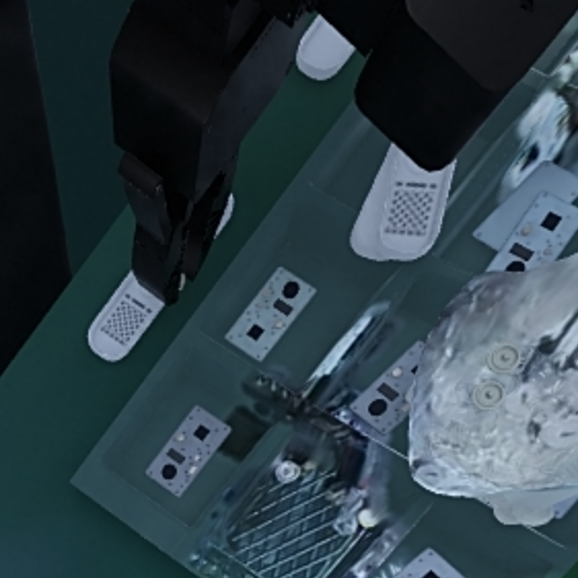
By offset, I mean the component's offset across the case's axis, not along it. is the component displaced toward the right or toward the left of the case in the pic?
toward the right

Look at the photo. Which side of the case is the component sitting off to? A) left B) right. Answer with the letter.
B

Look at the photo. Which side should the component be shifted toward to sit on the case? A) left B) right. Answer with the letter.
A

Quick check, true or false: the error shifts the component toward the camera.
True

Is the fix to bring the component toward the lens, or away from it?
Away from the lens, 10 mm.
